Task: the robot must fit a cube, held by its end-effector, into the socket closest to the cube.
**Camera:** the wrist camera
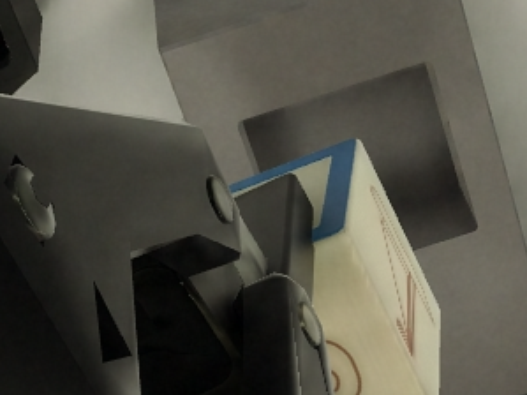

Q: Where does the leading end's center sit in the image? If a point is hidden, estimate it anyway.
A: [306, 258]

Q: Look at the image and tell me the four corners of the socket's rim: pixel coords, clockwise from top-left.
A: [235, 122], [431, 59], [479, 229], [294, 288]

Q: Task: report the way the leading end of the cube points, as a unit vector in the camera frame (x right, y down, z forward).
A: [0.10, -0.39, 0.92]

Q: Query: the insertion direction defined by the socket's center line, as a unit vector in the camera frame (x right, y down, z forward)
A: [-0.11, -0.44, 0.89]

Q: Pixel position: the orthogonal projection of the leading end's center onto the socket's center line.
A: [388, 264]

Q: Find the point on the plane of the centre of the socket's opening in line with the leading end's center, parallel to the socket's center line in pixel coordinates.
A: [286, 171]

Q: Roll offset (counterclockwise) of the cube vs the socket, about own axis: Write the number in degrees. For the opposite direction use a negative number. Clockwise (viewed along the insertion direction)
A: 7.9

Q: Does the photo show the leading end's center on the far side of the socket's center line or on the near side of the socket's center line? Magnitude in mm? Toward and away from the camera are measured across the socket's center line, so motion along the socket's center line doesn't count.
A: 4.7 mm to the near side

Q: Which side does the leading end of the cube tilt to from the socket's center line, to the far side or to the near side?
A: Far side

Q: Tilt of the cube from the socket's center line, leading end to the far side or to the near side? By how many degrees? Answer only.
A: 6.5° to the far side

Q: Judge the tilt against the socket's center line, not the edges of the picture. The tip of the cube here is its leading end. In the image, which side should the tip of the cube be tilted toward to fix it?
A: Left
